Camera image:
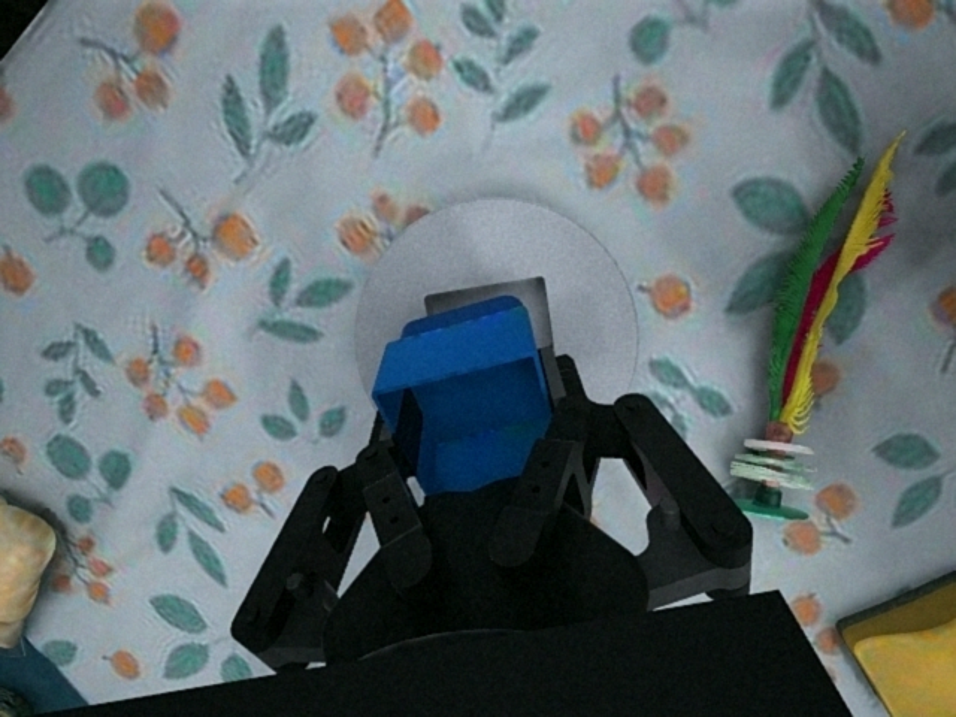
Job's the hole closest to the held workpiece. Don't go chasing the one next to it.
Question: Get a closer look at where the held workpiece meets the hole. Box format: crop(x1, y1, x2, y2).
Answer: crop(340, 200, 600, 460)
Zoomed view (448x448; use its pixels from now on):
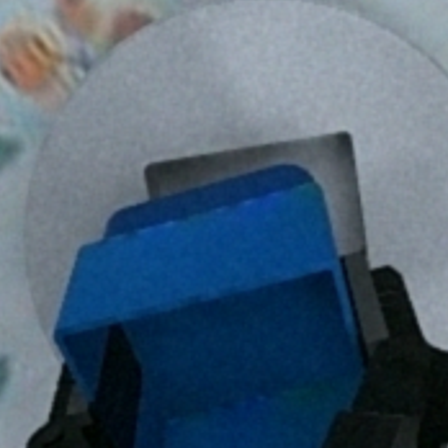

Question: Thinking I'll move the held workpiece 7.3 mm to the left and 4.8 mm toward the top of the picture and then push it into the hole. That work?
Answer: No. That move goes the wrong way. Tilt the held workpiece's tail end 6° to the left and 22° toward the top of the picture, pivoting on its leading end. Roll it 6° clockwise, as seen from its tail end. Move the held workpiece 7.3 mm to the right and 4.8 mm toward the top of the picture. Then guide it straight in.

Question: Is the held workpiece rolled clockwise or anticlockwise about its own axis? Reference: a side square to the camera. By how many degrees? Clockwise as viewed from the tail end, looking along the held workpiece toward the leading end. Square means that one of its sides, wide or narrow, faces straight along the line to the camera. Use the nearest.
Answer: 16° anticlockwise
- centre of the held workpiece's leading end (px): x=232, y=276
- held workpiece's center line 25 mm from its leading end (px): x=233, y=329
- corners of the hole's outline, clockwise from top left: x=142, y=164, x=350, y=129, x=380, y=337, x=180, y=364
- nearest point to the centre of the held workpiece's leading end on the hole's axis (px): x=258, y=259
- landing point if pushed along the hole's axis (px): x=237, y=267
